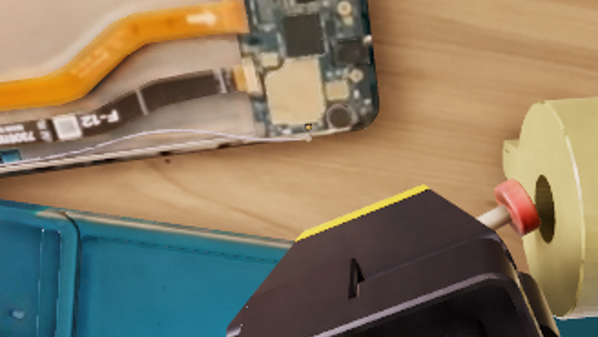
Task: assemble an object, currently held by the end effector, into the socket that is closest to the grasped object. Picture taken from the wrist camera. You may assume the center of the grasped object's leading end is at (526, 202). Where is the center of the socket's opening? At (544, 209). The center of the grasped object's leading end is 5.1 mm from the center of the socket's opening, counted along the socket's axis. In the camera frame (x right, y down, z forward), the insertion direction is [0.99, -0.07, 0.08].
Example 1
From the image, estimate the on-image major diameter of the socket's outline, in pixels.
69 px
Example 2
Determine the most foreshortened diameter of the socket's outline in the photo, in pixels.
19 px
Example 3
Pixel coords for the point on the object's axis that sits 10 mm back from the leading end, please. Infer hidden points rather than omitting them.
(496, 218)
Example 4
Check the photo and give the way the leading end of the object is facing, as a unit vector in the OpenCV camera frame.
[0.88, -0.46, 0.09]
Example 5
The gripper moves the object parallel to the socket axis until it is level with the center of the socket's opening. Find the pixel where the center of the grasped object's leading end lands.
(543, 200)
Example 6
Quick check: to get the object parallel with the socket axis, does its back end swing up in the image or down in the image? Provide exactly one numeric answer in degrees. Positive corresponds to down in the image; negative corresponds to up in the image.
-23
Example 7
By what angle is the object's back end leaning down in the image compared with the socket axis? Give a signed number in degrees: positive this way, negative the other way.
23
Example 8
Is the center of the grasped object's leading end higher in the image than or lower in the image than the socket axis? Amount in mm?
higher, 2.4 mm
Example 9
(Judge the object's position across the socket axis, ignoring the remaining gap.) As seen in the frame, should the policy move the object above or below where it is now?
Below
